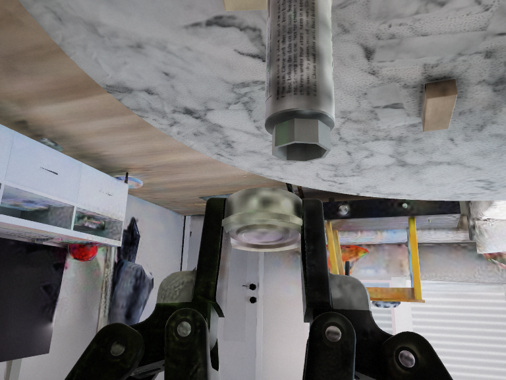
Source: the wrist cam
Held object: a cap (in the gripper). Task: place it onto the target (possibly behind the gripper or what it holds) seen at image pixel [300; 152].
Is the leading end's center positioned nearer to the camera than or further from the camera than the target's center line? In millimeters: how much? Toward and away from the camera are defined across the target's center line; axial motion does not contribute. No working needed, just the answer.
nearer, 7.3 mm
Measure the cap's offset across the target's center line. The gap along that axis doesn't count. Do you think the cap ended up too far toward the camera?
Yes
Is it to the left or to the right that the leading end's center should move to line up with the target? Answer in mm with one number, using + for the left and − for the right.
-14.0
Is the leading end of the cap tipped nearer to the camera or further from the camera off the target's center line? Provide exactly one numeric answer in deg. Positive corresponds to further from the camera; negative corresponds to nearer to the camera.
10
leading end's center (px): [263, 203]
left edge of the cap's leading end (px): [225, 203]
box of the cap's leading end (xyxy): [225, 186, 302, 218]
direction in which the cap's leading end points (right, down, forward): [0.03, -0.90, 0.43]
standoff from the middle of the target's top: 23.0 mm
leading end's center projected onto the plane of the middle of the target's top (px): [265, 145]
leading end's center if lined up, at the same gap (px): [301, 208]
